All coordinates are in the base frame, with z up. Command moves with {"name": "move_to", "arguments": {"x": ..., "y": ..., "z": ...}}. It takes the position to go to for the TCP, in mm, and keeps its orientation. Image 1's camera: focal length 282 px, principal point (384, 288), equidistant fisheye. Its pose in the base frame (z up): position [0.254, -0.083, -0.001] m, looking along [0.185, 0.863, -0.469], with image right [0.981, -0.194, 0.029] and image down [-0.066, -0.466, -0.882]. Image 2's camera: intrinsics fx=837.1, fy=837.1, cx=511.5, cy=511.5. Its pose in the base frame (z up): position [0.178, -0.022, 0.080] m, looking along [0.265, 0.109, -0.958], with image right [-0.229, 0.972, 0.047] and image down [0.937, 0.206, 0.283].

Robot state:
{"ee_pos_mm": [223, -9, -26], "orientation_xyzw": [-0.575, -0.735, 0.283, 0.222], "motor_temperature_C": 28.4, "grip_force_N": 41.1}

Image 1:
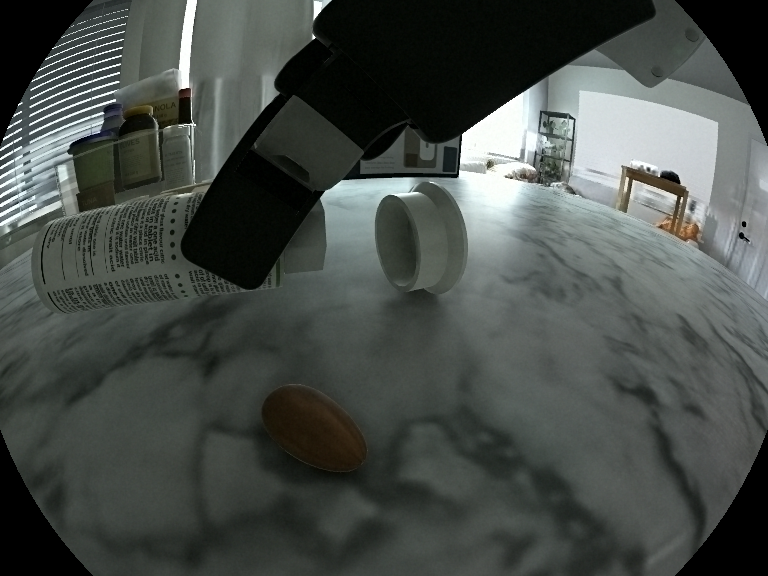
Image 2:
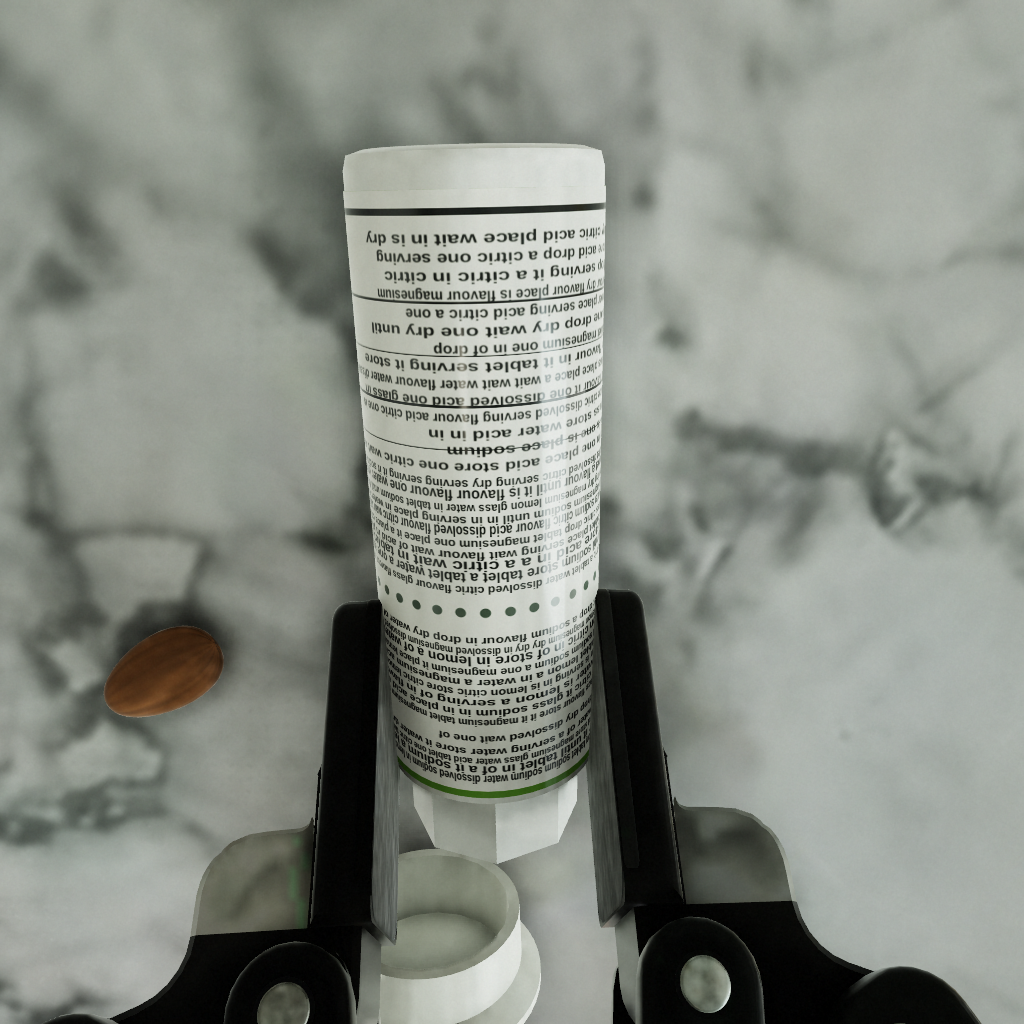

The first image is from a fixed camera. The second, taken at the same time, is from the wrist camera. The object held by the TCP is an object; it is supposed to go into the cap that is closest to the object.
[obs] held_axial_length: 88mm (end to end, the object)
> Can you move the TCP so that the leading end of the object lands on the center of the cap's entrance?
{"name": "move_to", "arguments": {"x": 245, "y": -15, "z": -29}}
